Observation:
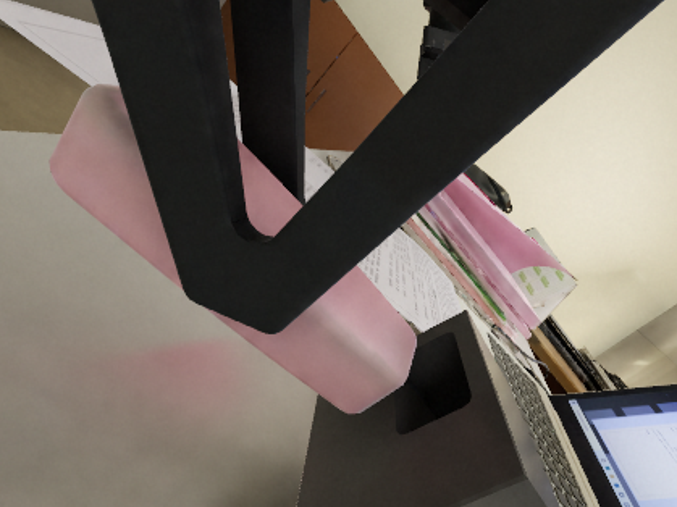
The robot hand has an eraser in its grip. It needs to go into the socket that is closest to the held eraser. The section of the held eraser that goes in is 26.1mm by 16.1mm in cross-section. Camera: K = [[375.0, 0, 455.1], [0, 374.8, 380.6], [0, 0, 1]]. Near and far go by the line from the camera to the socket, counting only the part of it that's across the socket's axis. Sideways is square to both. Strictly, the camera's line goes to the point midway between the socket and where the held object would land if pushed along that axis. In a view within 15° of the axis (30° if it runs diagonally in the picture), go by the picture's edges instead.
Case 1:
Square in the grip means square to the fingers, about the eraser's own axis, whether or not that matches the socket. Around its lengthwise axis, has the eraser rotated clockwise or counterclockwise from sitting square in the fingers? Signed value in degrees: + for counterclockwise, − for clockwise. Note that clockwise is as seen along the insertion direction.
-8
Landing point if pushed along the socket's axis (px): (406, 396)
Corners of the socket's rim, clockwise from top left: (393, 360), (453, 329), (473, 402), (396, 438)
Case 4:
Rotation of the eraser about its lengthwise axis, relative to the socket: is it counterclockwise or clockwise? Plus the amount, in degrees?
Clockwise, 7 degrees
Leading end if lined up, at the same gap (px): (413, 358)
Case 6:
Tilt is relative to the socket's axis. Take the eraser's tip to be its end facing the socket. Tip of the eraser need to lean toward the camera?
No
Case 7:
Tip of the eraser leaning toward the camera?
Yes
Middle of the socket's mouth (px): (427, 378)
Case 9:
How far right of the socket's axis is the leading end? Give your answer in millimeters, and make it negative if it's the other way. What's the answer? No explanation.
-6.6
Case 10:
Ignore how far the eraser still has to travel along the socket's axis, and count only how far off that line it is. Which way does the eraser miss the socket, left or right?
left
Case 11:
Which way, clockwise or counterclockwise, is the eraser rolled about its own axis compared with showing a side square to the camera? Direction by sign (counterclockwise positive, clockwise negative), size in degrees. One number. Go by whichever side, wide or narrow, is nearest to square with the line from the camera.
-33
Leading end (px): (390, 377)
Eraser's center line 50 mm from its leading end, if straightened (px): (200, 153)
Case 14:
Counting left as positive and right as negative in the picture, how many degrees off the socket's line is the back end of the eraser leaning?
7°
